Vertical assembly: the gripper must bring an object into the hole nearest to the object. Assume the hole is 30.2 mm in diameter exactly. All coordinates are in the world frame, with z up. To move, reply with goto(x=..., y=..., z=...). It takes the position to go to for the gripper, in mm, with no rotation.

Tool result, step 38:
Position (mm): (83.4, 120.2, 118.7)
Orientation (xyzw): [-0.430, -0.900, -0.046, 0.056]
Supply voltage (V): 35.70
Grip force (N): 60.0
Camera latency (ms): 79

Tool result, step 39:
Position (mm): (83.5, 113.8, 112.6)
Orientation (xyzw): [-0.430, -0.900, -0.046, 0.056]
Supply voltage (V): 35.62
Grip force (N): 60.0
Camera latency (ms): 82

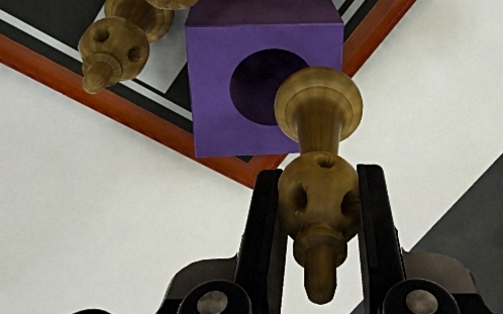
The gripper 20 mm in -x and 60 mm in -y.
goto(x=63.5, y=53.8, z=112.6)

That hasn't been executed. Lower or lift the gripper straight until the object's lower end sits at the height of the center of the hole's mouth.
goto(x=83.5, y=113.8, z=93.2)
